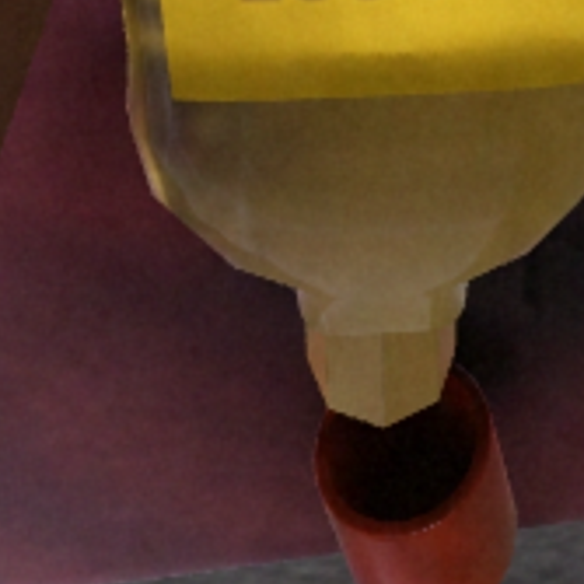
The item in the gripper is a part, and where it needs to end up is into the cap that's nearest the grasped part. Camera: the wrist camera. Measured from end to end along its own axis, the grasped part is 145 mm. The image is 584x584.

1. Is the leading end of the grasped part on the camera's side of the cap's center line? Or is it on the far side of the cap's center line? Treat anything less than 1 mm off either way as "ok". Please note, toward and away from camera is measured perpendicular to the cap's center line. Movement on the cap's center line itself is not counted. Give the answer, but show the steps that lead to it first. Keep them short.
Leading end at (381, 352), cap at (400, 436)
Gap along the axis ≈ 12.1 mm
Pushed straight in, it lands at (403, 421)
Its miss has a component of 11.7 px away from the camera
Scale that way ≈ 8.71 px/mm
Offset = 11.7 / 8.71 = 1.3 mm
Final answer: Far side

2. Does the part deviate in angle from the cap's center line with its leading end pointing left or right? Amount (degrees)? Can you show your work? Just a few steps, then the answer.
Leading end at (381, 352)
30 mm back along its center line: (379, 146)
If it were straight, that would be at (315, 151)
The difference has a component of 61.6 px right
At about 10.64 px/mm, that's 61.6 / 10.64 = 5.8 mm
Its rear end leans asin(5.8 / 30) = 11° that way, so its leading end points left
Final answer: 11° left

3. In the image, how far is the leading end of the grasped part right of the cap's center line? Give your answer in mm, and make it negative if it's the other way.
+0.8

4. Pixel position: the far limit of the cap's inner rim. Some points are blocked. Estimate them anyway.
(378, 367)

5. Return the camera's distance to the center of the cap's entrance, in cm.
14.0 cm

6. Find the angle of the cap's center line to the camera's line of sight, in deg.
33

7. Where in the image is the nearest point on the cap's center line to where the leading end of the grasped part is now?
(378, 366)
